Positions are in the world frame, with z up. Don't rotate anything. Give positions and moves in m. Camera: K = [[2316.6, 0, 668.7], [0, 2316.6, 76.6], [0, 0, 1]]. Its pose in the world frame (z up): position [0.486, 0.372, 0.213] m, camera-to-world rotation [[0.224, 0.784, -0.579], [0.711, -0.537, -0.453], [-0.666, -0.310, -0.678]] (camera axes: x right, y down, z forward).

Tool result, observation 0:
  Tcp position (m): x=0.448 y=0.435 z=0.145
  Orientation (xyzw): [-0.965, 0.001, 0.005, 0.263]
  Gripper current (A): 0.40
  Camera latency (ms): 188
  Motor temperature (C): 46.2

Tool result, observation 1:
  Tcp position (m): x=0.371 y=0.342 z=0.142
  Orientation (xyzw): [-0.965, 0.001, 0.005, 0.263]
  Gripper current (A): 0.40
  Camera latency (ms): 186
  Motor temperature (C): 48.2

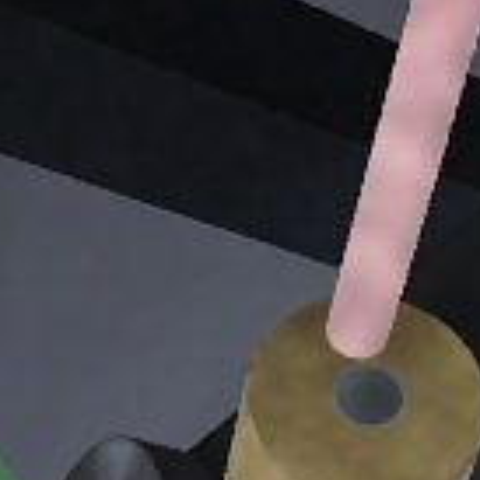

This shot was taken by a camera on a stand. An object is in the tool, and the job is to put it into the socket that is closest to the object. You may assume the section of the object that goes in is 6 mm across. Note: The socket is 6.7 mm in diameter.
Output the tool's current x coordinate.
0.371

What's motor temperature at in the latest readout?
48.2 C

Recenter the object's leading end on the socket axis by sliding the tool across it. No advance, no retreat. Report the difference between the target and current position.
x=0.001 y=0.001 z=-0.002

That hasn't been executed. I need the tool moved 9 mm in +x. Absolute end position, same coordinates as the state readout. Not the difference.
x=0.380 y=0.342 z=0.142
